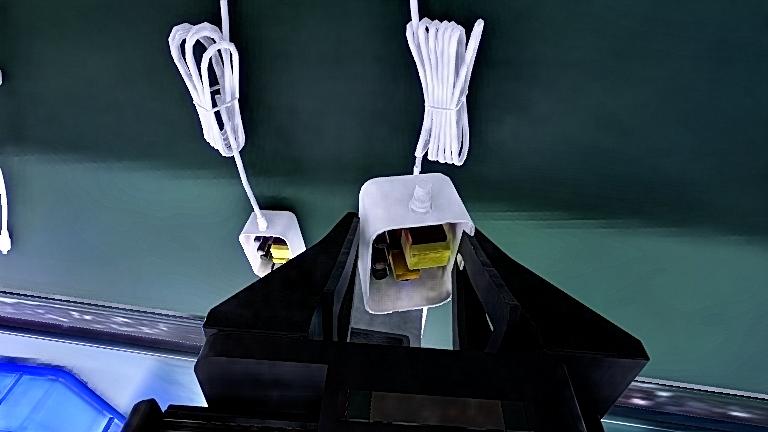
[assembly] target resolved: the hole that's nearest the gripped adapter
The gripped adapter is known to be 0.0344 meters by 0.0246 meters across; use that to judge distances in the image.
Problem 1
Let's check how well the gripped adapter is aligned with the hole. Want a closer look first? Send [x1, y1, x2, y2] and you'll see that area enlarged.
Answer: [150, 22, 560, 432]
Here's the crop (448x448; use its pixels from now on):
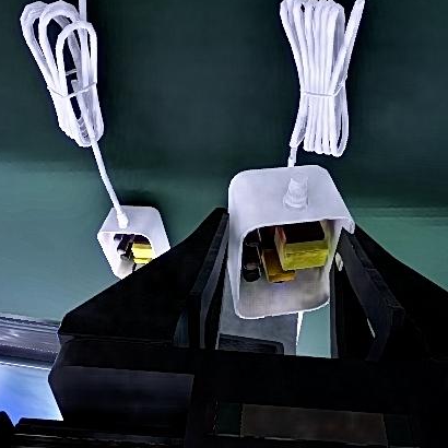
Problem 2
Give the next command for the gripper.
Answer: Roll the gripped adapter 18 degrees clockwise, as seen from its back end. Shift the gripped adapter 10.6 mm left. Then guide it straight in.
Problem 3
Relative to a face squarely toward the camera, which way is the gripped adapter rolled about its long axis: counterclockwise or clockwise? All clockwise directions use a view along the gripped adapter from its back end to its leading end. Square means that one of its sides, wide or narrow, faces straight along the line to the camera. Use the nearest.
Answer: Counterclockwise
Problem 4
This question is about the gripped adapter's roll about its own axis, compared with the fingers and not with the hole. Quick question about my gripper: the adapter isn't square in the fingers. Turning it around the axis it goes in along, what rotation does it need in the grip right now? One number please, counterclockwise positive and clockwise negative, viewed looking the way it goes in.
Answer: -14°
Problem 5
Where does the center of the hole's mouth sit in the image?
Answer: (238, 366)
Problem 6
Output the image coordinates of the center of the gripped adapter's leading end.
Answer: (275, 286)
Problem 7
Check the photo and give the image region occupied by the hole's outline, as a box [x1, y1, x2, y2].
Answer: [193, 335, 279, 400]
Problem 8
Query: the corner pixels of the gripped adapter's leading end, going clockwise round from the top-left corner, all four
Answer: (231, 265), (303, 256), (321, 309), (242, 320)
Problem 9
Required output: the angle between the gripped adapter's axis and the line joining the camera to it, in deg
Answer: 36
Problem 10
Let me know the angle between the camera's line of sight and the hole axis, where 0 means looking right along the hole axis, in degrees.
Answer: 28
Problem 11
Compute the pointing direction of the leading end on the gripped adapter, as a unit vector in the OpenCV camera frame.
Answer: [-0.07, 0.70, 0.71]
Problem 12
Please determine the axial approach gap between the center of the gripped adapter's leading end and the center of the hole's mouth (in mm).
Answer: 63.4
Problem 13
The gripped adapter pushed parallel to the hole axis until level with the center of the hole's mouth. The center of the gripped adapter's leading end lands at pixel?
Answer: (261, 369)
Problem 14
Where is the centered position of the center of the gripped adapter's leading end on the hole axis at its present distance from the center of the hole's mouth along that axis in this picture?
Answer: (246, 282)
